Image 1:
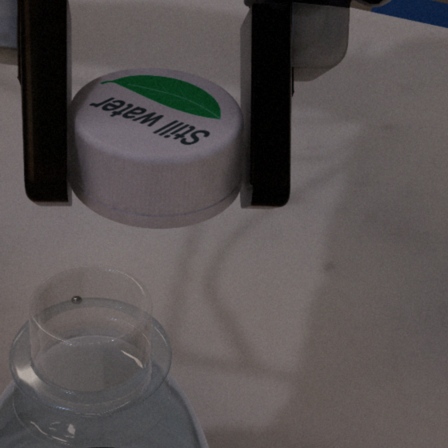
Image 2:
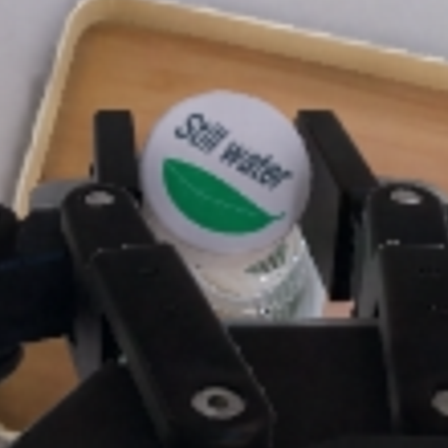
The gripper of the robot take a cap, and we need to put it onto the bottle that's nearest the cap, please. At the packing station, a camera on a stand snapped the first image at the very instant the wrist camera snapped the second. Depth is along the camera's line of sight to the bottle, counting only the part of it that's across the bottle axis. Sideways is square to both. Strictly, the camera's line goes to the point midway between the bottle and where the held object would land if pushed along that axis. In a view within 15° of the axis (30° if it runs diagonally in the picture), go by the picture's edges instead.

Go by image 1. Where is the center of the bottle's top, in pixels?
[91, 303]
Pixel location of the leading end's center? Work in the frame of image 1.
[156, 176]
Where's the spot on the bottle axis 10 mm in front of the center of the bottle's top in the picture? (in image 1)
[90, 269]
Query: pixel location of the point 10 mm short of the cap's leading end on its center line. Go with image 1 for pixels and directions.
[157, 133]
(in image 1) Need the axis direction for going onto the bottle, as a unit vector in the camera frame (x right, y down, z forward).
[-0.19, 0.72, 0.66]
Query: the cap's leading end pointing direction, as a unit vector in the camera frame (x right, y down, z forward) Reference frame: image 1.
[-0.17, 0.74, 0.65]
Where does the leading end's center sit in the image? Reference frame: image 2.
[214, 191]
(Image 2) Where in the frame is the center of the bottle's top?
[252, 226]
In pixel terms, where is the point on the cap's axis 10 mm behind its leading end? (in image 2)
[221, 178]
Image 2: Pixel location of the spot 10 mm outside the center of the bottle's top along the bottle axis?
[259, 215]
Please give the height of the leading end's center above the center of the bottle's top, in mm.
34.1
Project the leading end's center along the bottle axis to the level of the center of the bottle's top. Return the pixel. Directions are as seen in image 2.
[196, 231]
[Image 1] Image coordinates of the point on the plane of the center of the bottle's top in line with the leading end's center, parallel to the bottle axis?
[152, 299]
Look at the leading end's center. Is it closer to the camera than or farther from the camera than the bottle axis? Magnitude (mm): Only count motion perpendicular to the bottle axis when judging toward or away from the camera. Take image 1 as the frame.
1.1 mm farther
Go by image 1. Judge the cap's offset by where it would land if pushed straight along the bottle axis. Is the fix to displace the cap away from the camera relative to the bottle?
No
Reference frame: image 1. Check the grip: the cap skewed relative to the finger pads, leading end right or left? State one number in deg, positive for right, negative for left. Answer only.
0
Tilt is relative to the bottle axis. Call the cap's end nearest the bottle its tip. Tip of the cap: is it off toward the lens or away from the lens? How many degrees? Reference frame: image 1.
Toward the lens, 2°
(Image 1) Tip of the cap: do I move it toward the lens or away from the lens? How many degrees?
Away from the lens, 2°
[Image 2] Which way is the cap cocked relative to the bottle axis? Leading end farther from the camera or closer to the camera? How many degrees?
1° farther
